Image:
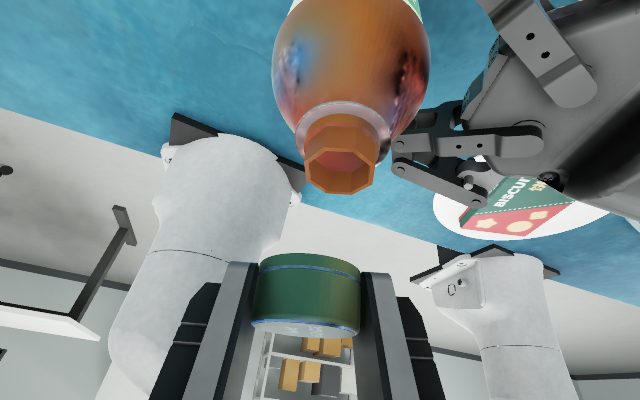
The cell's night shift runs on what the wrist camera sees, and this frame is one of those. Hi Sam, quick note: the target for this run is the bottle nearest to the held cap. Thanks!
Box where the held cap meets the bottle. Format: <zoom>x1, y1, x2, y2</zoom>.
<zoom>180, 150, 430, 400</zoom>
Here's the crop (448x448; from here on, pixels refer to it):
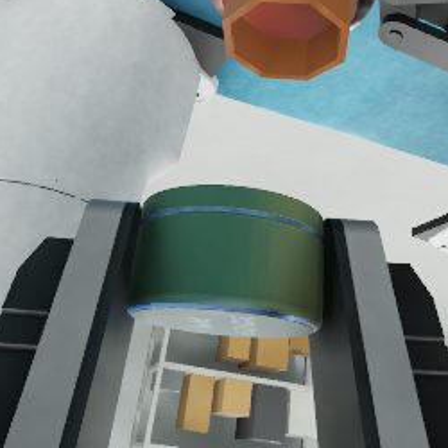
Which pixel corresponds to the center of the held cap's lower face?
(233, 217)
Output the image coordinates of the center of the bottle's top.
(284, 41)
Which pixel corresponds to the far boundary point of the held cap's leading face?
(232, 242)
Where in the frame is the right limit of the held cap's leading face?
(323, 225)
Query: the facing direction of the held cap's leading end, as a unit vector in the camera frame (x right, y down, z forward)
[0.08, -0.85, 0.52]
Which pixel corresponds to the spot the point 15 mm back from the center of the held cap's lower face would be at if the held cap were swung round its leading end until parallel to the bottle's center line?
(219, 318)
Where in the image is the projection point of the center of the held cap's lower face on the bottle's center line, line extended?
(271, 195)
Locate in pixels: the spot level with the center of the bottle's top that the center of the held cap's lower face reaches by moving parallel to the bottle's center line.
(252, 72)
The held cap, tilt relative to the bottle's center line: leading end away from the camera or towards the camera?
Towards
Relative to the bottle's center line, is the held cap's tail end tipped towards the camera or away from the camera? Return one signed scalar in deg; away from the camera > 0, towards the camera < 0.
4
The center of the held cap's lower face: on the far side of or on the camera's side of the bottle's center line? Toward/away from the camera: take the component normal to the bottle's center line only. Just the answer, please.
Far side
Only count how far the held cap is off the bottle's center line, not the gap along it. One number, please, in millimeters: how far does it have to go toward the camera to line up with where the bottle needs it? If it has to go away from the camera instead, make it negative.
+9.7 mm
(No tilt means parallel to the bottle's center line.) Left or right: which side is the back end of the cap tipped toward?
Right
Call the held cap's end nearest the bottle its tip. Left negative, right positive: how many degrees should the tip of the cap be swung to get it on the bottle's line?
2°
